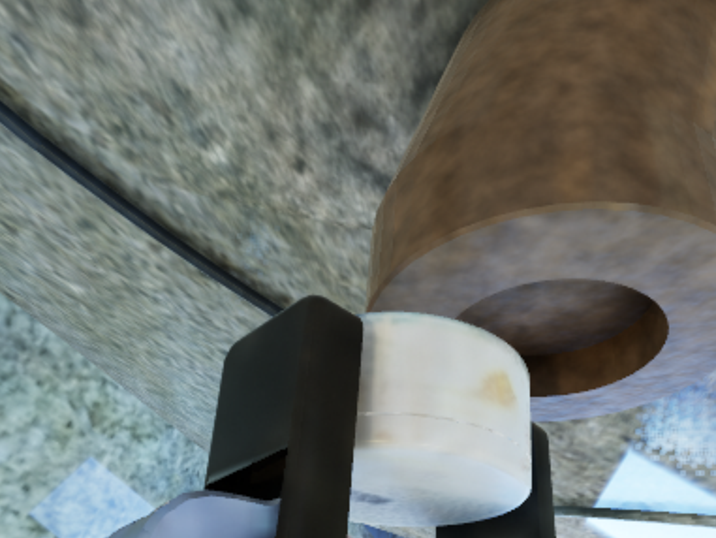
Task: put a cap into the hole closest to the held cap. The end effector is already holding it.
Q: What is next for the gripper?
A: Shift the cap 26.5 mm to the right and 16.1 mm away from the viewer. Then guide it straight in.
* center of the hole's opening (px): (550, 348)
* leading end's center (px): (404, 385)
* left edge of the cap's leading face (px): (285, 388)
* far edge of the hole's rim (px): (541, 396)
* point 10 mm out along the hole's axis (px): (554, 393)
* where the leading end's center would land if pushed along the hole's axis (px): (408, 305)
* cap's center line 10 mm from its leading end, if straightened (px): (401, 441)
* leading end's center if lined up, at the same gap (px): (556, 421)
